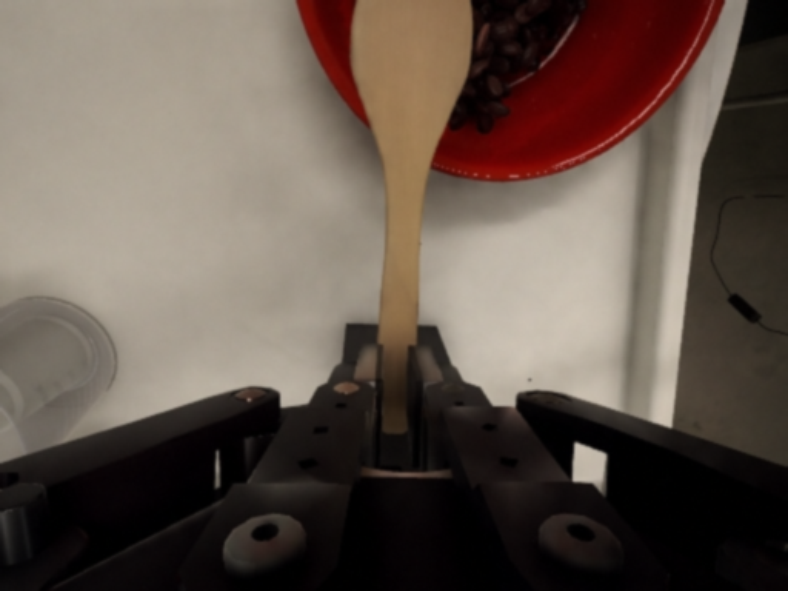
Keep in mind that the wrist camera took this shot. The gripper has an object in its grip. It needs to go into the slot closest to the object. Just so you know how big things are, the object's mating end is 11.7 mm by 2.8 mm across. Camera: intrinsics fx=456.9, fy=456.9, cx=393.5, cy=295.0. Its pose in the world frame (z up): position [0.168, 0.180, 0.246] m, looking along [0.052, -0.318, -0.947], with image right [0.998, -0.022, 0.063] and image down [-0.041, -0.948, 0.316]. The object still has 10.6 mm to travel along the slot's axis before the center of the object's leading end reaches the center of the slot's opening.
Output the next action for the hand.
Roll the object 4 deg counterclockwise, as seen from its back end. Shift the object 3.2 mm left and 4.8 mm to the near side. Then slide it straight in.
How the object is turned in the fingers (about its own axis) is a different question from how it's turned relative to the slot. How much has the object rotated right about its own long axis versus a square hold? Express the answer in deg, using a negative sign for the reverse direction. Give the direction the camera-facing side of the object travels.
-1
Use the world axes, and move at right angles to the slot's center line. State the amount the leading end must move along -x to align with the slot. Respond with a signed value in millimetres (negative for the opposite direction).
3.6
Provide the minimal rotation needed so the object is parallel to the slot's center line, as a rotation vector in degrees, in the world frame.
[1, 0, -1]
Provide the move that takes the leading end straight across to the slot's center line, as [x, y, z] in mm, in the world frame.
[-3.6, 0.3, 4.5]
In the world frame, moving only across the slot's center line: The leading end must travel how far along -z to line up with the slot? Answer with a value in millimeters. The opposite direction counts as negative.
-4.5
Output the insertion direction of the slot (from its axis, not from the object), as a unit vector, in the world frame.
[-0.07, -1.00, 0.00]
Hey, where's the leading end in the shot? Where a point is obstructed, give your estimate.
[393, 432]
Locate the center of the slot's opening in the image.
[381, 470]
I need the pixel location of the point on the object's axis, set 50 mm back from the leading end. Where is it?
[401, 281]
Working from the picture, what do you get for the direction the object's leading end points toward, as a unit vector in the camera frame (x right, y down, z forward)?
[-0.04, 0.95, 0.29]
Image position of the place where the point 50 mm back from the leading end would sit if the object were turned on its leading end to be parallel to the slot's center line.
[402, 282]
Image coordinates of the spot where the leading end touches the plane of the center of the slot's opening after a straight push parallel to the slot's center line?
[392, 460]
